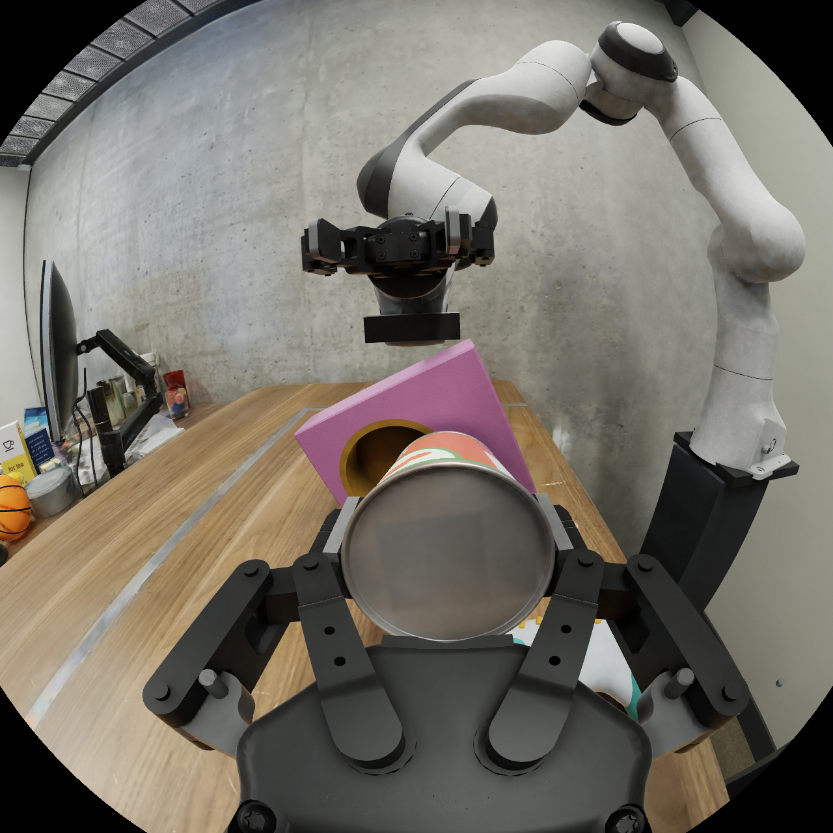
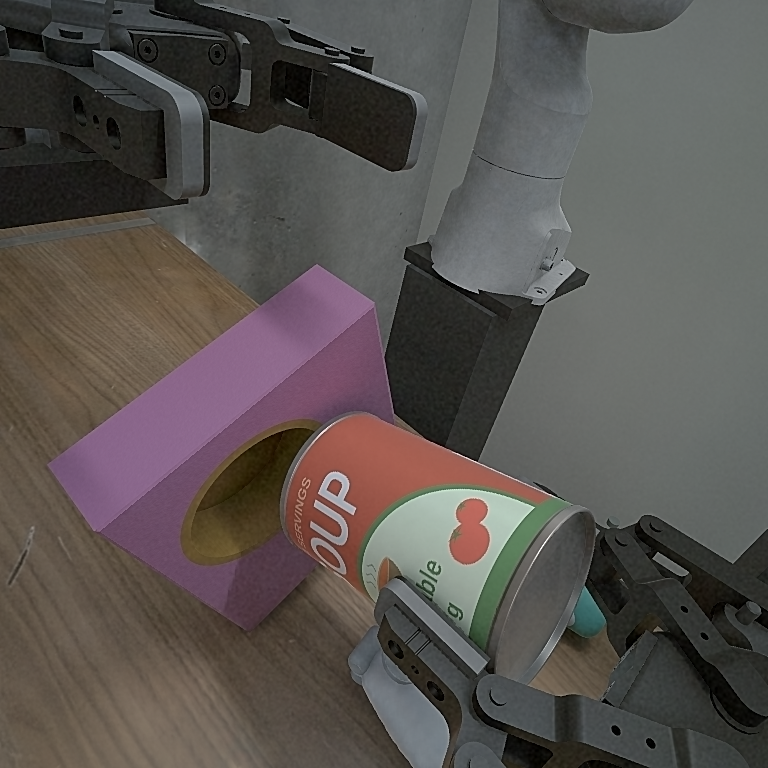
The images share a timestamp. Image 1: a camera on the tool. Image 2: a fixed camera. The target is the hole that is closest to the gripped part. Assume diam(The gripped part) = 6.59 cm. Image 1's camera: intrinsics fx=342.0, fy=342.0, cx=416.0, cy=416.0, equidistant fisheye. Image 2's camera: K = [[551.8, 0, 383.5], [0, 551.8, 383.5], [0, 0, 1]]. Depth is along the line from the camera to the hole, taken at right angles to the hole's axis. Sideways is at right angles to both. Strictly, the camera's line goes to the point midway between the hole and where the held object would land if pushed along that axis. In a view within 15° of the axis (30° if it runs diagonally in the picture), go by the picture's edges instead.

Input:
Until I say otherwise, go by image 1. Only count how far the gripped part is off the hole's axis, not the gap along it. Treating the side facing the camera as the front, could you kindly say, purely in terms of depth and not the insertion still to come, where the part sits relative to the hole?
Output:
In front of it

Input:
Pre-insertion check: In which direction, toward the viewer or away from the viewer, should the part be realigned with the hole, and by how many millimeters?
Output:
Away from the viewer, 4.2 mm

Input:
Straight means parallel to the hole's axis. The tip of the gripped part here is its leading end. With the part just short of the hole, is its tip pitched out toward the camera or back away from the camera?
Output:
Back away from the camera

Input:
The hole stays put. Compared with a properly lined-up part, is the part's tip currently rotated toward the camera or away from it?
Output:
The tip is rotated 17.2° away from the camera.

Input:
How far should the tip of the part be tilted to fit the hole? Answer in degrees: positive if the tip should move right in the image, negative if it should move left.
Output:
-2.4°

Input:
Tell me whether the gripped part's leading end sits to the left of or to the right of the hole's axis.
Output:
Right
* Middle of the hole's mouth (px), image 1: (397,475)
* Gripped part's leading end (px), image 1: (446,486)
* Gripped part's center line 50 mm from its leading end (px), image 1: (447,514)
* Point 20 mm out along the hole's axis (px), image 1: (393,492)
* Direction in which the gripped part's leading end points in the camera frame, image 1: [0.08, -0.04, 1.00]
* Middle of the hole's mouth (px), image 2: (263,493)
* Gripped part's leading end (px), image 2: (339,481)
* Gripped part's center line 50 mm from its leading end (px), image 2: (428,532)
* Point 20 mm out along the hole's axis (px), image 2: (293,524)
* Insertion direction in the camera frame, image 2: [-0.71, -0.53, 0.46]
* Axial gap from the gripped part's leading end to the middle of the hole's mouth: 14.4 mm
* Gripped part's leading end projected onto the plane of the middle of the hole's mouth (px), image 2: (318,462)
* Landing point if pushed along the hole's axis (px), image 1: (446,474)

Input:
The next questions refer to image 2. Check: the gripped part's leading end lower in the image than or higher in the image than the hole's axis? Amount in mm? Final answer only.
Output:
Higher, 25.8 mm

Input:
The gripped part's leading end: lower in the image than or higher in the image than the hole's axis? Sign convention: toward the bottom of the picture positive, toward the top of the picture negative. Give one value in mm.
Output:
-25.8
